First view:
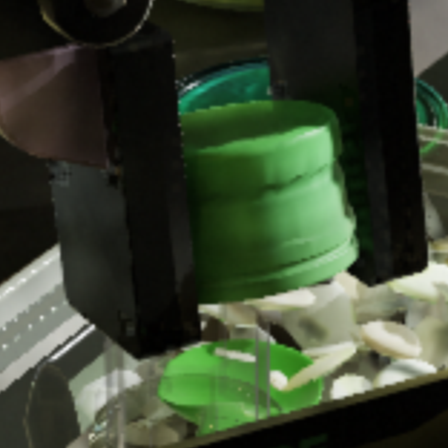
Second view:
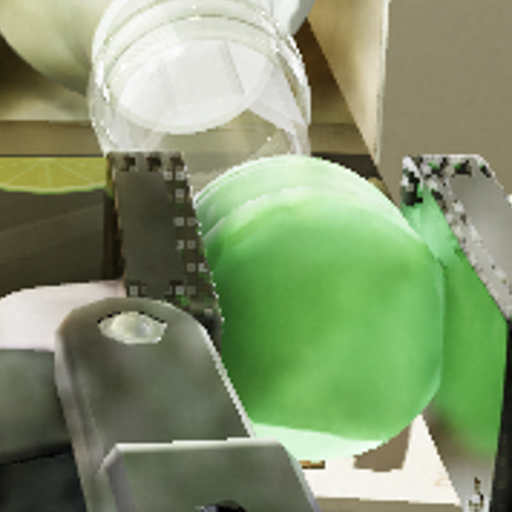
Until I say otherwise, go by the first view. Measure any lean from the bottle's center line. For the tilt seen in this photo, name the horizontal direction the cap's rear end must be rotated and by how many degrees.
Right, 9°
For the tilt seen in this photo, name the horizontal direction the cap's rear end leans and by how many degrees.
Left, 9°
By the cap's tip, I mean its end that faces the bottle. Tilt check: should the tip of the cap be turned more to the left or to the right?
left
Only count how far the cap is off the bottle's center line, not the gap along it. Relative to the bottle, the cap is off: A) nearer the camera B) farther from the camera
A
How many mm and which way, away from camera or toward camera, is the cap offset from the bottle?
2.7 mm toward the camera.
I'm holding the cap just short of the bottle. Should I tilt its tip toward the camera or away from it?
Away from the camera.
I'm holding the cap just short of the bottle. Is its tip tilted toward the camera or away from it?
Toward the camera.
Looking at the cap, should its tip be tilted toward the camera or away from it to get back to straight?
away
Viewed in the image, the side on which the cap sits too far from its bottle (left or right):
Right
